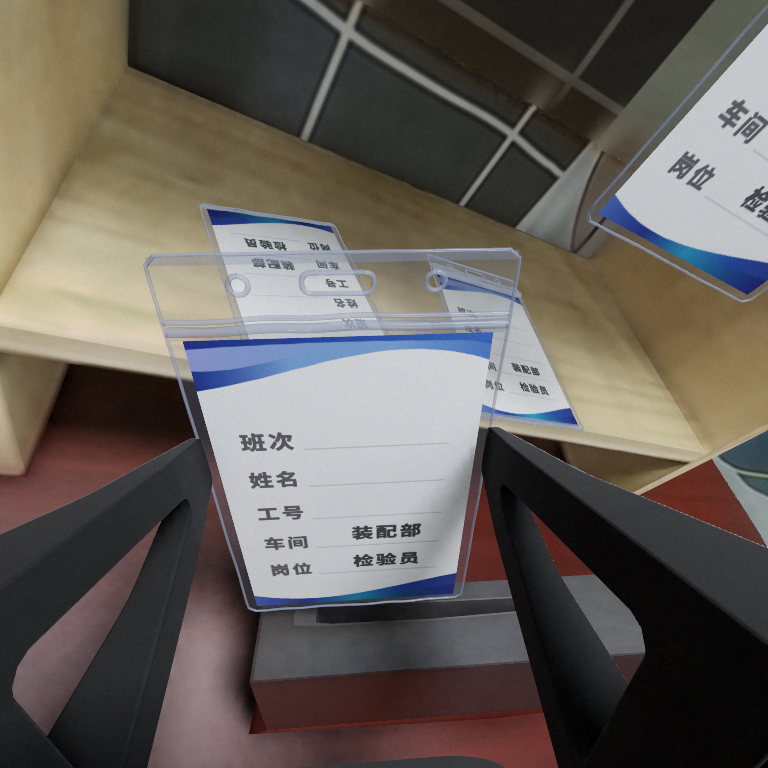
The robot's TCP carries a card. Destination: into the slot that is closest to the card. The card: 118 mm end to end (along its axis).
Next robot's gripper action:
Shift the card 22.9 mm right and 5.8 mm away from the camera. Then guide it straight in.
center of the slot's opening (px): (423, 610)
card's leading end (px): (356, 604)
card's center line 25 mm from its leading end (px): (353, 558)
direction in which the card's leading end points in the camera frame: [0.00, 0.83, 0.56]
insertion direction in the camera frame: [-0.01, 0.82, 0.57]
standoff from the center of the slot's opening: 12.3 mm
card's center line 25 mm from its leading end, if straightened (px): (354, 559)
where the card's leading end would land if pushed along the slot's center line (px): (357, 623)
